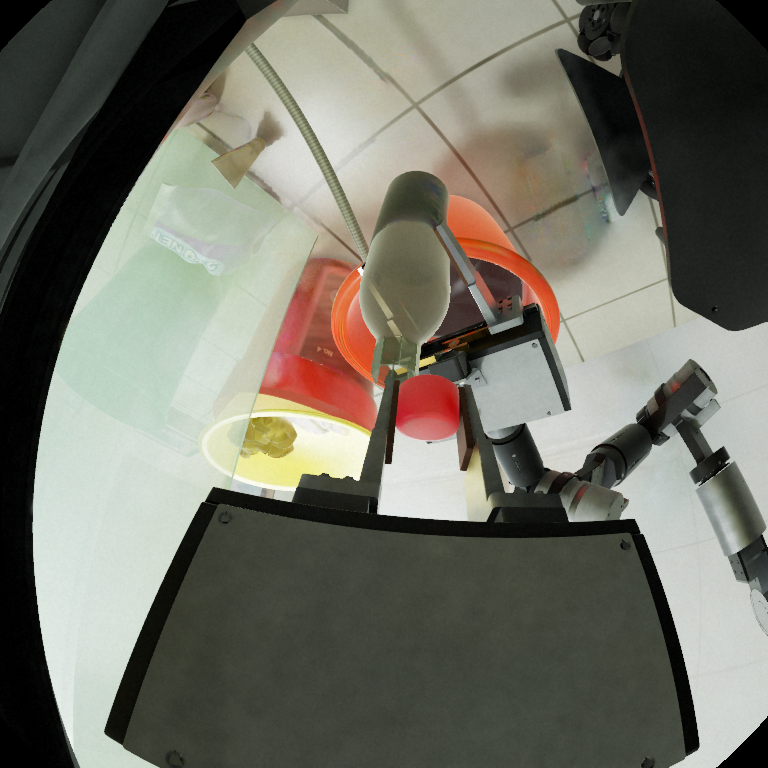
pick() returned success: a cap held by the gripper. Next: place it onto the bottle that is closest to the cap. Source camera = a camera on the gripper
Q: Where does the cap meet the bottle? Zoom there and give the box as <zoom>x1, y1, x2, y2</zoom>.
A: <zoom>300, 290, 520, 510</zoom>
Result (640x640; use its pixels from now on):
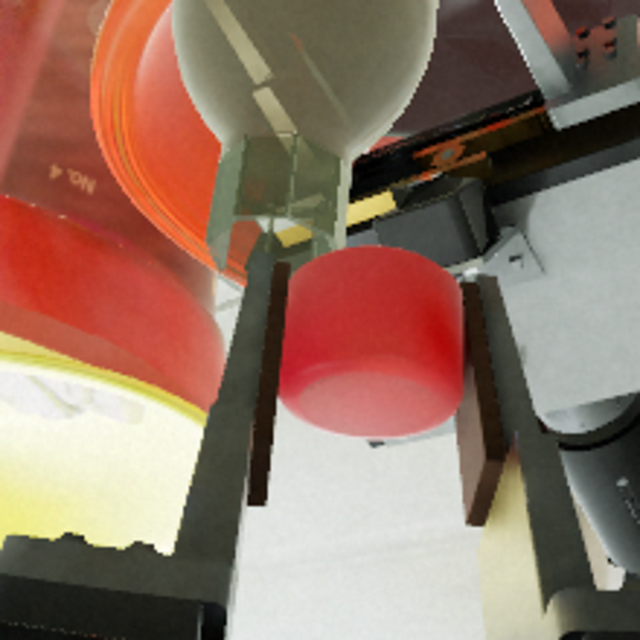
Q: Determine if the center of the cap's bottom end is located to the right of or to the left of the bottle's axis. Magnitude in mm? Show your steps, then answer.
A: Leading end at [374, 290], bottle at [273, 255]
Gap along the axis ≈ 7.6 mm
Pushed straight on, it lands at [376, 255]
Its miss has a component of 102.2 px right
Scale that way ≈ 5.47 px/mm
Offset = 102.2 / 5.47 = 18.7 mm
So: right, 18.7 mm
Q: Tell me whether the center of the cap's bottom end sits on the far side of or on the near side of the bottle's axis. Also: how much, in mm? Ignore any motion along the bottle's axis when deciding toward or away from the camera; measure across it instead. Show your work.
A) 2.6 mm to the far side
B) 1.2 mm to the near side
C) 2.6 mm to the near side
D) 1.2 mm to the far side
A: Leading end at [374, 290], bottle at [273, 255]
Gap along the axis ≈ 7.6 mm
Pushed straight on, it lands at [376, 255]
Its miss has a component of 8.2 px to the near side
Scale that way ≈ 3.2 px/mm
Offset = 8.2 / 3.2 = 2.6 mm
So: C
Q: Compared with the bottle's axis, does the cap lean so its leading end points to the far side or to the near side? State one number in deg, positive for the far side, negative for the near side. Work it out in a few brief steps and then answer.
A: If it were straight, the cap would be seen about 56° from end-on
It's seen about 57° from end-on
Its back end leans 57 - 56 = 1° to the far side, so its leading end points to the near side
So: -1
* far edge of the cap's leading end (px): [367, 334]
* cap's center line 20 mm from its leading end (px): [369, 390]
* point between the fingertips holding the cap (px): [370, 303]
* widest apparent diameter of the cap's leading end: 170 px
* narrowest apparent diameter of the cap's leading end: 94 px
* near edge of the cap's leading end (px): [382, 240]
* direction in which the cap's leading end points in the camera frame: [0.11, -0.83, 0.55]
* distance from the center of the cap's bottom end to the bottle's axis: 18.9 mm
